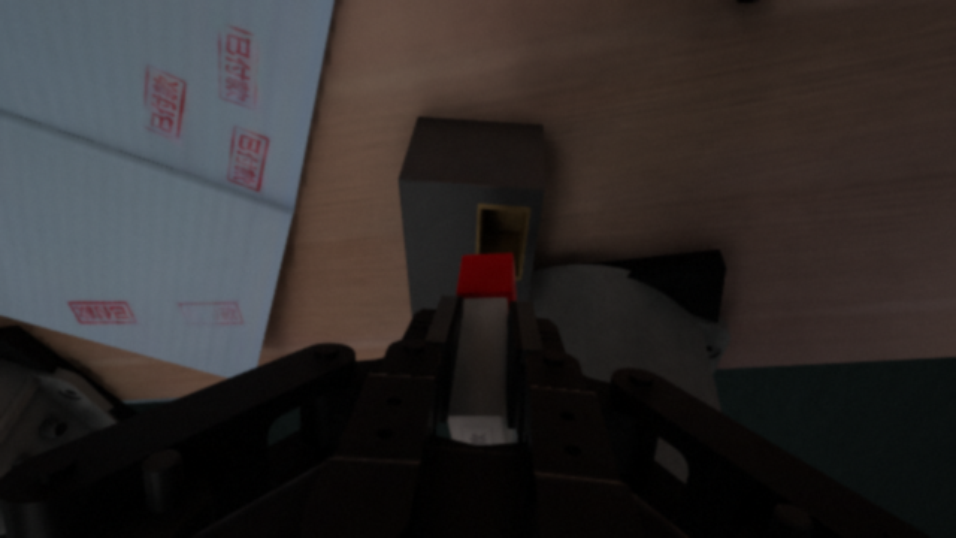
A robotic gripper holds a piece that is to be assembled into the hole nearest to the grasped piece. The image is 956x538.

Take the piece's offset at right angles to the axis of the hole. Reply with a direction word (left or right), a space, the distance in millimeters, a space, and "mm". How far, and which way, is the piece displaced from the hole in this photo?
left 2 mm
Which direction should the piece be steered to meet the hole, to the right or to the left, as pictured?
It should be steered to the right.
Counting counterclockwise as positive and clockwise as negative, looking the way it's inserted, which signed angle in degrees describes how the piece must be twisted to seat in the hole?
-8°
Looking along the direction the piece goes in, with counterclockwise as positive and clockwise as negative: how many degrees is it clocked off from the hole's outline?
8°
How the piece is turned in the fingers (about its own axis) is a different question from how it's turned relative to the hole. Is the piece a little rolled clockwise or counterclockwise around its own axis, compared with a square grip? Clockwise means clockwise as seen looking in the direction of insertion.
Counterclockwise
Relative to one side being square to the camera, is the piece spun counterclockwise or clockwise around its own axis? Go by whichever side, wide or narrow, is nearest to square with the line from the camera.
Counterclockwise
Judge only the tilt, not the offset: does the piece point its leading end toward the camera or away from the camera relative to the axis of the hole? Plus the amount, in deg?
6° away
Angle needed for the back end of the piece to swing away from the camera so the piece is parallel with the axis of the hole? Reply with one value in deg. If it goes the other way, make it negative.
+6
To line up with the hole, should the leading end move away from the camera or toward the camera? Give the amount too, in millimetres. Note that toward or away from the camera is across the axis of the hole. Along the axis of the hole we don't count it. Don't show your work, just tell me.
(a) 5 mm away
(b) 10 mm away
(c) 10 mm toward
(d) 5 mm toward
b
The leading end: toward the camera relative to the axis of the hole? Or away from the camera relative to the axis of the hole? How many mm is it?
10 mm toward
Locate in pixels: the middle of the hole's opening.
(500, 244)
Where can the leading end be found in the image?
(492, 293)
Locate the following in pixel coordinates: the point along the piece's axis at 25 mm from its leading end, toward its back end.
(488, 342)
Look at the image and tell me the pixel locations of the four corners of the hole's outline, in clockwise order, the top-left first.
(480, 208), (527, 212), (518, 276), (477, 273)
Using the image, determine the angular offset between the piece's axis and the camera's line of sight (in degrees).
42
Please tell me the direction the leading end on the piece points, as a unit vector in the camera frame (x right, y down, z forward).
[0.07, -0.63, 0.78]
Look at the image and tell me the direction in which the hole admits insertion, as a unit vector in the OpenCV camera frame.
[0.08, -0.71, 0.70]
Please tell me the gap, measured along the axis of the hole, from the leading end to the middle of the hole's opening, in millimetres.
38
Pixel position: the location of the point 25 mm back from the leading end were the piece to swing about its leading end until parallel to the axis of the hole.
(487, 347)
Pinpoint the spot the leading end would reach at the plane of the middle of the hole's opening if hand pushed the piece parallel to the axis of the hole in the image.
(497, 226)
